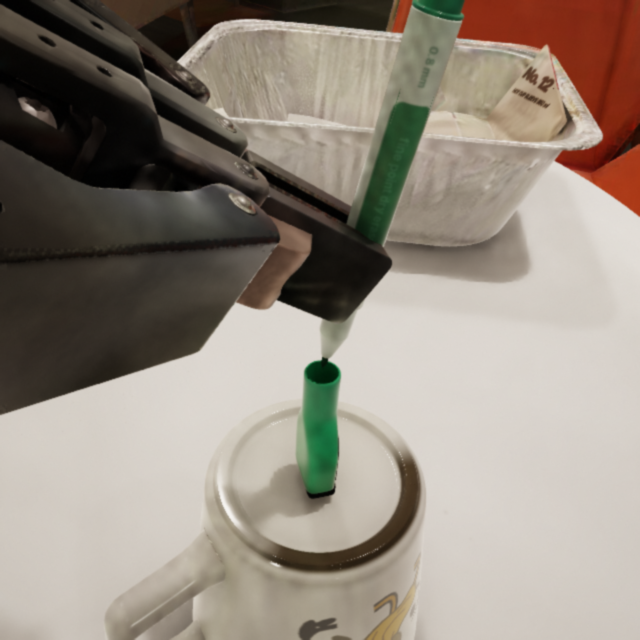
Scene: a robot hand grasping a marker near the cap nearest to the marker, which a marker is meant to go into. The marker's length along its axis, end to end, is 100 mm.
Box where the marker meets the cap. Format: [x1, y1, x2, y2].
[270, 310, 370, 410]
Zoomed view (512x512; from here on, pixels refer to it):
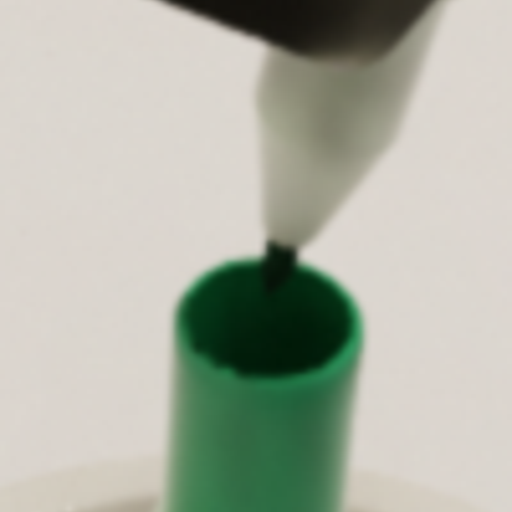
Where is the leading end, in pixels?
(267, 296)
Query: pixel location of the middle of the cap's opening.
(269, 318)
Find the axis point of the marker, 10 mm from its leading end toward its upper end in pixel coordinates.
(310, 162)
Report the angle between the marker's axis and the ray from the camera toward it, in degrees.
49
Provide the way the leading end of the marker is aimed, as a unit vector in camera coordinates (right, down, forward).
[-0.23, 0.77, 0.60]
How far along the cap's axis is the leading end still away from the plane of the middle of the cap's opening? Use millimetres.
1 mm
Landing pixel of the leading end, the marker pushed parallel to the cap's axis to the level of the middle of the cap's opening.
(265, 315)
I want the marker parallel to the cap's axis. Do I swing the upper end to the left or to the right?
Left
